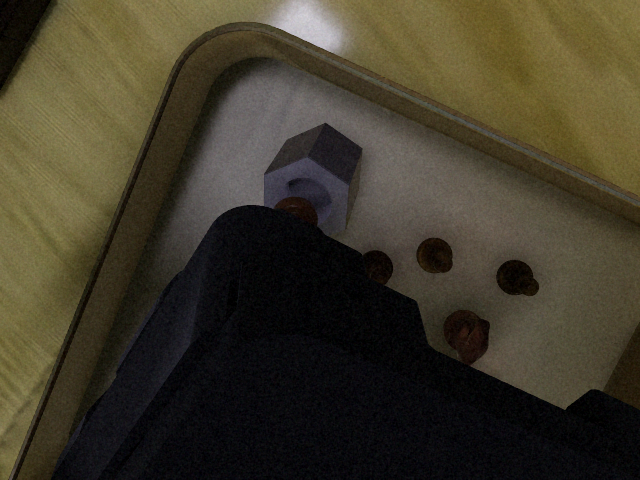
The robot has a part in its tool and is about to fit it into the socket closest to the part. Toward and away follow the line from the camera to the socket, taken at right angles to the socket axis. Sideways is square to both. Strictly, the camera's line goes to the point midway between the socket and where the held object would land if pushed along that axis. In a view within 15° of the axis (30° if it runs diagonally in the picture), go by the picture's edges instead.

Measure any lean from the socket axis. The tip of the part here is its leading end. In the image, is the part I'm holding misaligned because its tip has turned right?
No
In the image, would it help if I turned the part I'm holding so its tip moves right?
Yes
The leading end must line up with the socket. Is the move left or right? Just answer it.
Right
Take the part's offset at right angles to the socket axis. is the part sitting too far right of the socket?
no
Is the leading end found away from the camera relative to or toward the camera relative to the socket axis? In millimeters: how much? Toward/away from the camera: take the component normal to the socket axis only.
Away, 4 mm
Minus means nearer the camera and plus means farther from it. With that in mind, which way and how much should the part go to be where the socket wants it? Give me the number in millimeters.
-4 mm
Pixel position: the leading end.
(294, 215)
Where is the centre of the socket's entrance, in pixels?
(305, 202)
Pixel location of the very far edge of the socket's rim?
(294, 223)
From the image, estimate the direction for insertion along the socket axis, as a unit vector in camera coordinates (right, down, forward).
[0.18, -0.48, 0.86]
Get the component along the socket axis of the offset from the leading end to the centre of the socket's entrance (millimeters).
3 mm
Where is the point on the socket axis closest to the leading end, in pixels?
(302, 207)
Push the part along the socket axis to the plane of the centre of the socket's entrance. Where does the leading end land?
(296, 210)
